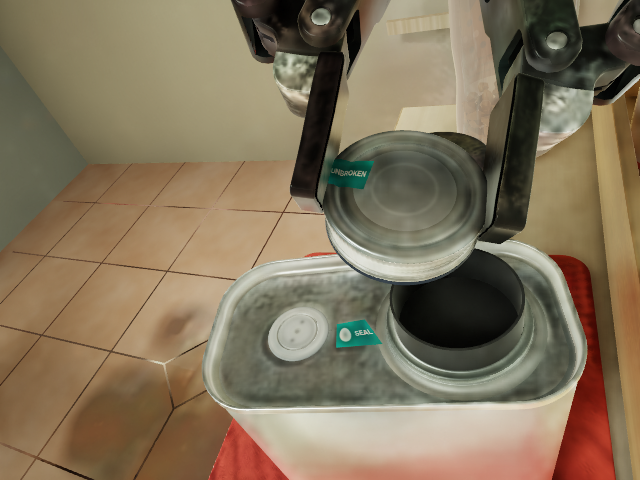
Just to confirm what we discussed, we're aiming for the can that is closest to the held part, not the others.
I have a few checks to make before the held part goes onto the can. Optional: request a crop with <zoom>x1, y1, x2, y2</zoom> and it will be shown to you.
<zoom>290, 140, 630, 480</zoom>
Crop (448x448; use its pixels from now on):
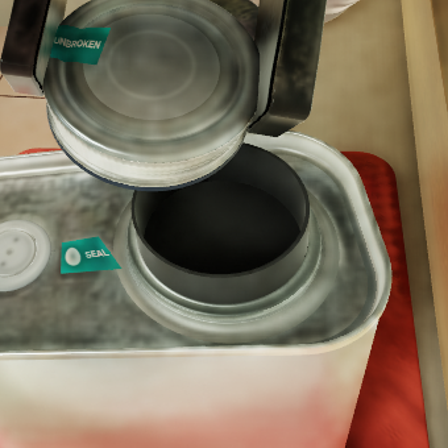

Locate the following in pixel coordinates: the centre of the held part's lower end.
[146, 101]

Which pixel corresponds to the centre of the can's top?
[216, 202]

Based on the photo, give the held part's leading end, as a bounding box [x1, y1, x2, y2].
[46, 25, 249, 191]

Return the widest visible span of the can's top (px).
180

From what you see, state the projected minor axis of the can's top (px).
138

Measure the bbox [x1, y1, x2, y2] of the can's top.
[130, 139, 310, 277]

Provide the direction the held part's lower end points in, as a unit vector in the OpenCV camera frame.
[0.08, 0.53, 0.84]

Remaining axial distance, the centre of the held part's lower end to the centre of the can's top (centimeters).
2.33 cm

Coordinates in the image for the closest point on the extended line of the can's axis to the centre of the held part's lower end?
[209, 130]

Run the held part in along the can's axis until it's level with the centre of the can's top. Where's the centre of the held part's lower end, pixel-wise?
[159, 171]

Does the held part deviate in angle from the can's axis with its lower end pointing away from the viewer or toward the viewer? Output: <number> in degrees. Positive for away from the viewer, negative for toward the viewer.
13

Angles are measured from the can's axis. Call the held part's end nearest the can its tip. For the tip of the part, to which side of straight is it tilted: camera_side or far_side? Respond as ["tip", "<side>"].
["tip", "far_side"]

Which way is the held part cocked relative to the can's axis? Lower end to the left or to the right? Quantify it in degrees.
10 degrees left

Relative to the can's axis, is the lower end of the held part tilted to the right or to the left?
Left

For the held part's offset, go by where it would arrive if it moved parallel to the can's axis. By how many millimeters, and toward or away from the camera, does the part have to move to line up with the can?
11.0 mm toward the camera.

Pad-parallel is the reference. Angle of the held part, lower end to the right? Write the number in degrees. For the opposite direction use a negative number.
3
